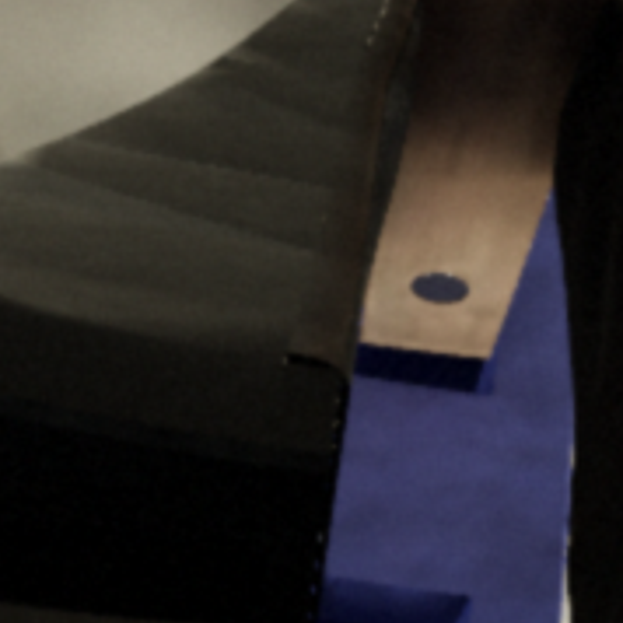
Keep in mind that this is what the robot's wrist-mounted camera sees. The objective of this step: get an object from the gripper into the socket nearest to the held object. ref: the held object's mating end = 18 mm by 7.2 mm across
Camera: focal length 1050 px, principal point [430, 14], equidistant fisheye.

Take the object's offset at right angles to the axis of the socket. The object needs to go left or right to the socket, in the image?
Left

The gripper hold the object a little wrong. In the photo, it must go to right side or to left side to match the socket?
Left side

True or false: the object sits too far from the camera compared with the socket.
True

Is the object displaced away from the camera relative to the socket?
Yes

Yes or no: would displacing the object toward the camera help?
Yes
